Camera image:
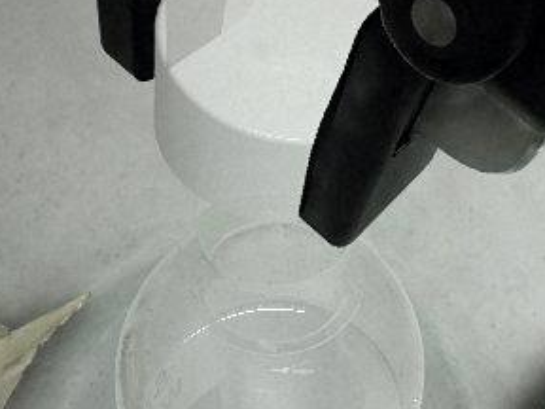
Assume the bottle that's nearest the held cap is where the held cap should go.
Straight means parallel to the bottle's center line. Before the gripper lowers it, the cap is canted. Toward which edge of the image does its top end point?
Right
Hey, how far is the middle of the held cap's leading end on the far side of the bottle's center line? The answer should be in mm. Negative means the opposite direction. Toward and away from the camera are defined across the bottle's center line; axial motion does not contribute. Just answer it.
-1.6
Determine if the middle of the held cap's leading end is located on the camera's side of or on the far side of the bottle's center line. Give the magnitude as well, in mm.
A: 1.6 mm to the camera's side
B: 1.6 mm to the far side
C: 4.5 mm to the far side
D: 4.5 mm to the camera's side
A
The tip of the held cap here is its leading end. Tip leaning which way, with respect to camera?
Away from the camera.
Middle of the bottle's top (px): (276, 268)
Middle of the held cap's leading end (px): (268, 127)
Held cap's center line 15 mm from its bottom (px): (284, 54)
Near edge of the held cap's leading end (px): (267, 221)
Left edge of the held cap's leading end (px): (154, 114)
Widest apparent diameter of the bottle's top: 183 px
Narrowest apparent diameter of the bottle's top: 155 px
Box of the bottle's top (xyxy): [182, 194, 366, 350]
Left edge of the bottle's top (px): (182, 267)
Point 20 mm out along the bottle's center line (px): (277, 207)
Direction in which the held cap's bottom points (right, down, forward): [-0.31, 0.45, 0.84]
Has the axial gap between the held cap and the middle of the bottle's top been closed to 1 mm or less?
No
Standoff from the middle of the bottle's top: 42.1 mm
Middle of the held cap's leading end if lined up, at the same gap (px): (278, 119)
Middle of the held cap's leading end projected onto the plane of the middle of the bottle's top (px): (269, 275)
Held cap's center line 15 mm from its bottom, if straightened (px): (268, 47)
